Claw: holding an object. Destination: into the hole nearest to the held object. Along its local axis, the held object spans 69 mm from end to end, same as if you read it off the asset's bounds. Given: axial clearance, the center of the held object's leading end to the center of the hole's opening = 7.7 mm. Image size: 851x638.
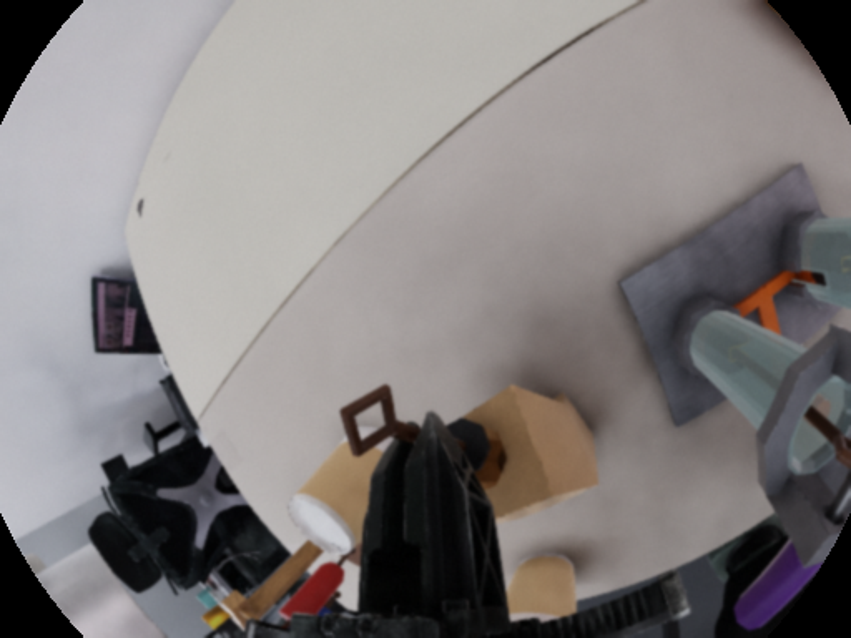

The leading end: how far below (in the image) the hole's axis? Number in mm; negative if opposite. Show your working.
Leading end at (463, 448), hole at (476, 458)
Gap along the axis ≈ 7.7 mm
Pushed straight in, it lands at (474, 449)
Its miss has a component of 9.6 px toward the top of the picture
Scale that way ≈ 2.22 px/mm
Offset = 9.6 / 2.22 = 4.3 mm
Answer: -4.3
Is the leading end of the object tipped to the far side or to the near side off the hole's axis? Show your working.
If it were straight, the object would be seen about 41° from end-on
It's seen about 27° from end-on
Its tail end leans 41 - 27 = 14° to the near side, so its leading end points to the far side
Answer: far side
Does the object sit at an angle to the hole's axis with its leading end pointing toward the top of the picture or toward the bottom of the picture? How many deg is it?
down, 4 deg
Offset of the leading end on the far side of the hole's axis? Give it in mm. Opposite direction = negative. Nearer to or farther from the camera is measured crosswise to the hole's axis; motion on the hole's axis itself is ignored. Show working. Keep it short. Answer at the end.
Leading end at (463, 448), hole at (476, 458)
Gap along the axis ≈ 7.7 mm
Pushed straight in, it lands at (474, 449)
Its miss has a component of 2.7 px to the far side
Scale that way ≈ 1.78 px/mm
Offset = 2.7 / 1.78 = 1.5 mm
Answer: 1.5
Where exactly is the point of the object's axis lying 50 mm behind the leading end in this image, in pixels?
(388, 426)
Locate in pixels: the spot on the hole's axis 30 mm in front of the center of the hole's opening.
(426, 455)
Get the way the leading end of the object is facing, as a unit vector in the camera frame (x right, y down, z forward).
[0.54, 0.45, 0.71]
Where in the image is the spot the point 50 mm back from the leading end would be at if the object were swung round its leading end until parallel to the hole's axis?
(362, 433)
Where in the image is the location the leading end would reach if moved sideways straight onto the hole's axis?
(465, 458)
